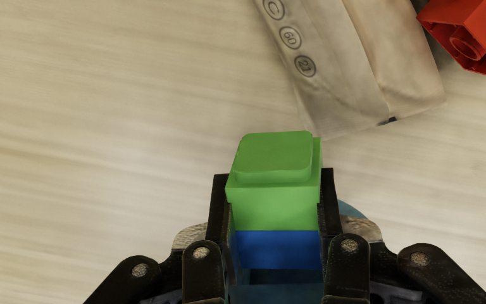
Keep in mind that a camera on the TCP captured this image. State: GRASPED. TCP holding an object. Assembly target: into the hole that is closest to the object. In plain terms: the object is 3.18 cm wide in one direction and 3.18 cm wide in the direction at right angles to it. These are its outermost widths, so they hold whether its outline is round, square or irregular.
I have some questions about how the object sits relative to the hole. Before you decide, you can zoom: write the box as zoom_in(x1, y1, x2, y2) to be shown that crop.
zoom_in(180, 80, 400, 300)
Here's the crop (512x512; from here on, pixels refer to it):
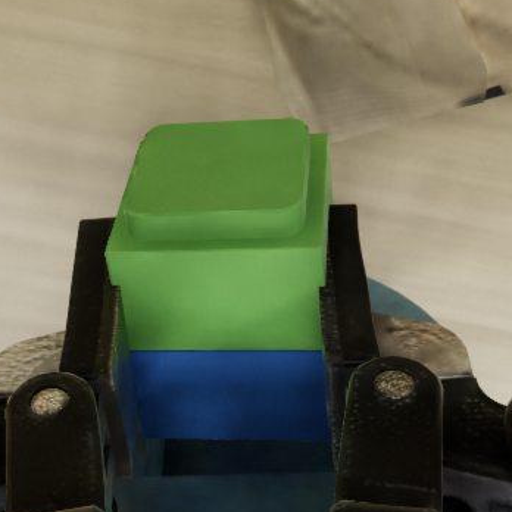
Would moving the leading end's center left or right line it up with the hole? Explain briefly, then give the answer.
Leading end at (247, 372), hole at (241, 400)
Gap along the axis ≈ 4.9 mm
Pushed straight in, it lands at (249, 392)
Its miss has a component of 8.8 px right
Scale that way ≈ 5.71 px/mm
Offset = 8.8 / 5.71 = 1.5 mm
Answer: Left
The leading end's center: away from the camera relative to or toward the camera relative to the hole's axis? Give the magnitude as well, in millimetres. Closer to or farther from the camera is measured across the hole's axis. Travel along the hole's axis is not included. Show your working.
Leading end at (247, 372), hole at (241, 400)
Gap along the axis ≈ 4.9 mm
Pushed straight in, it lands at (249, 392)
Its miss has a component of 7.1 px away from the camera
Scale that way ≈ 4.19 px/mm
Offset = 7.1 / 4.19 = 1.7 mm
Answer: Away, 1.7 mm
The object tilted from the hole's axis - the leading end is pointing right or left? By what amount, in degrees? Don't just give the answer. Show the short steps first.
Leading end at (247, 372)
30 mm back along its center line: (228, 232)
If it were straight, that would be at (231, 236)
The difference has a component of 2.4 px left
At about 6.3 px/mm, that's 2.4 / 6.3 = 0.4 mm
Its rear end leans asin(0.4 / 30) = 1° that way, so its leading end points right
Answer: Right, 1°
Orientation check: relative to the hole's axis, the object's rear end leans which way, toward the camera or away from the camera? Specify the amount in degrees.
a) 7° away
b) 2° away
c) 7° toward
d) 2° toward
b
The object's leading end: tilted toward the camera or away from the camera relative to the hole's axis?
Toward
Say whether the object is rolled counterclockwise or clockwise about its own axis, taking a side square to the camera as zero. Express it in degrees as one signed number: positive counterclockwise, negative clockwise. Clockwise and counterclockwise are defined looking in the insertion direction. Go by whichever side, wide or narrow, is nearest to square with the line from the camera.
-10
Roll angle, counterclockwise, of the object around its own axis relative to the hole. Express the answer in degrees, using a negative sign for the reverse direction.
-4
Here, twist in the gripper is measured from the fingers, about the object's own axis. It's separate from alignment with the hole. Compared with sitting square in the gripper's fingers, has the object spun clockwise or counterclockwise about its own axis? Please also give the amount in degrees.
Clockwise, 6°
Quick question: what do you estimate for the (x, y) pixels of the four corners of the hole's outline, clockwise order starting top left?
(156, 340), (330, 332), (341, 471), (142, 476)
